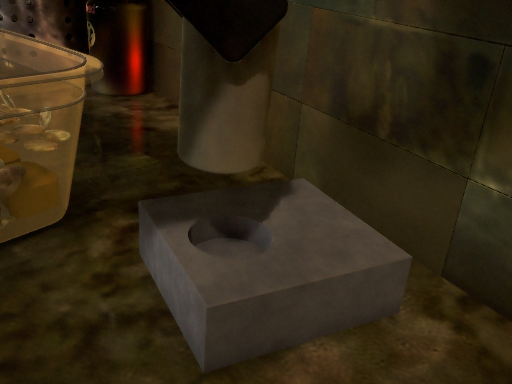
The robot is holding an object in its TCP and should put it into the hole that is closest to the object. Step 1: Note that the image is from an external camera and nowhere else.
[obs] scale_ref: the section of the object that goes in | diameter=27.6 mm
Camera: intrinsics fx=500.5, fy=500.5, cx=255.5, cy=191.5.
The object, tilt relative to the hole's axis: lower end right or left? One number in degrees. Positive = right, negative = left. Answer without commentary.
-2
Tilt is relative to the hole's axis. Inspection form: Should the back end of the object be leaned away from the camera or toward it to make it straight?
The back end should be leaned 4° away from the camera.
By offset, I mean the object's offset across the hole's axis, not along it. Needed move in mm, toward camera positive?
-3.2 mm
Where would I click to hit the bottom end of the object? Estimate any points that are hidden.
(220, 155)
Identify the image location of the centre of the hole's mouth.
(230, 234)
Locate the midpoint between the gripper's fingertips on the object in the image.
(244, 24)
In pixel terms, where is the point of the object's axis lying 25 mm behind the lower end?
(226, 79)
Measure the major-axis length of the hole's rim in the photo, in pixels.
85 px
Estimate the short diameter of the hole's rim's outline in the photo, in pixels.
43 px
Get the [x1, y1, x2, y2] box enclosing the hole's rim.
[187, 215, 272, 258]
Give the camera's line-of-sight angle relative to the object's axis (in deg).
65°
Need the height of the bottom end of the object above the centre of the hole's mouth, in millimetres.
31.0 mm
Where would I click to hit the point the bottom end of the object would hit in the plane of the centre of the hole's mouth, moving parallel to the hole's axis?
(216, 238)
